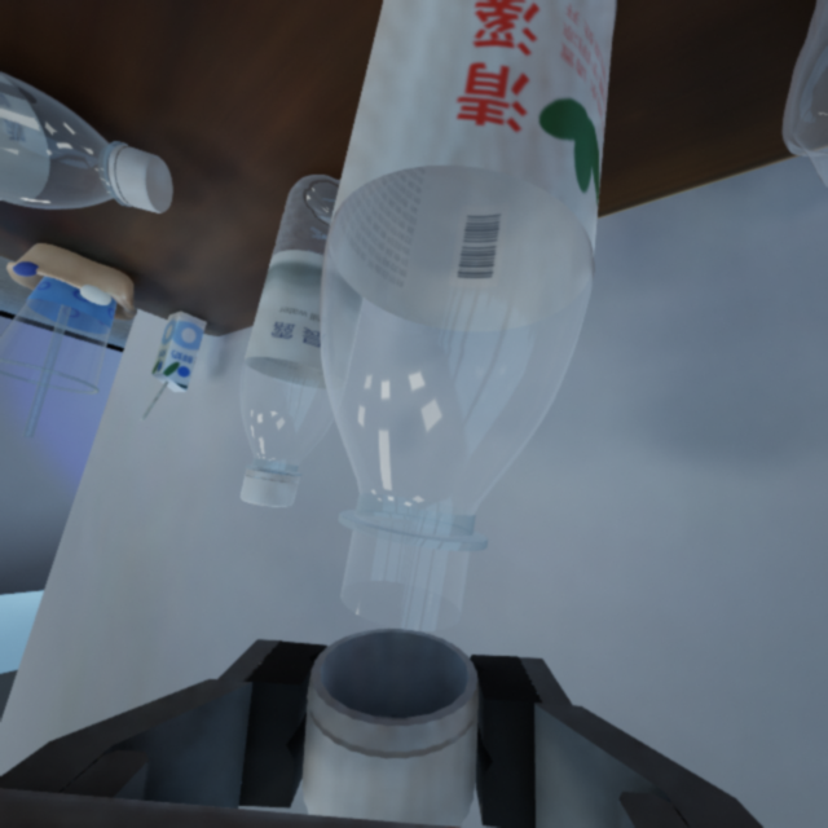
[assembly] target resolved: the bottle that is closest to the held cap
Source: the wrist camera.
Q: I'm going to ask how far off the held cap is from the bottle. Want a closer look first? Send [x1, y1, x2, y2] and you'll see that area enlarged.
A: [280, 428, 680, 828]
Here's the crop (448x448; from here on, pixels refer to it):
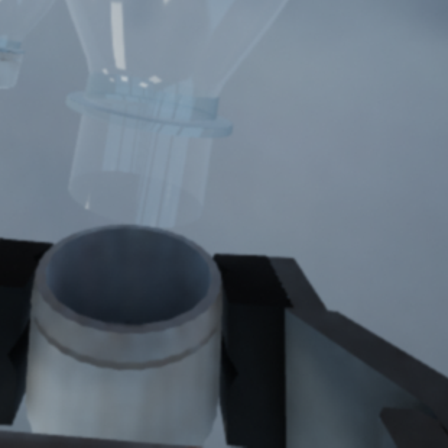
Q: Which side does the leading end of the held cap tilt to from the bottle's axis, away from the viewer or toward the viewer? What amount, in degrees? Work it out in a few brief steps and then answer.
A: Leading end at x=129, y=266
10 mm back along its center line: x=125, y=333
If it were straight, that would be at x=118, y=333
The difference has a component of 0.9 px away from the viewer
At about 4.38 px/mm, that's 0.9 / 4.38 = 0.2 mm
Its tail end leans asin(0.2 / 10) = 1° that way, so its leading end points toward the viewer
=> toward, 1°
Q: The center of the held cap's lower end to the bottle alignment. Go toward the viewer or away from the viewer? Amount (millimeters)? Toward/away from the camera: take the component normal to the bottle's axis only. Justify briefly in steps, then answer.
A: Leading end at x=129, y=266, bottle at x=148, y=117
Gap along the axis ≈ 23.0 mm
Pushed straight on, it lands at x=151, y=125
Its miss has a component of 7.2 px toward the viewer
Scale that way ≈ 0.92 px/mm
Offset = 7.2 / 0.92 = 7.8 mm
=> away, 7.8 mm
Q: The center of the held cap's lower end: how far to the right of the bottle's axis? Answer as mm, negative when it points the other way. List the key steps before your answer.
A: Leading end at x=129, y=266, bottle at x=148, y=117
Gap along the axis ≈ 23.0 mm
Pushed straight on, it lands at x=151, y=125
Its miss has a component of 4.7 px to the right
Scale that way ≈ 5.28 px/mm
Offset = 4.7 / 5.28 = 0.9 mm
=> 0.9
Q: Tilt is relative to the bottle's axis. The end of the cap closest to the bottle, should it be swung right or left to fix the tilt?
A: It should be swung right.
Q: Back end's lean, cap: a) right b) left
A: a
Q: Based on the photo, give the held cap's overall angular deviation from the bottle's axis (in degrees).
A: 7°
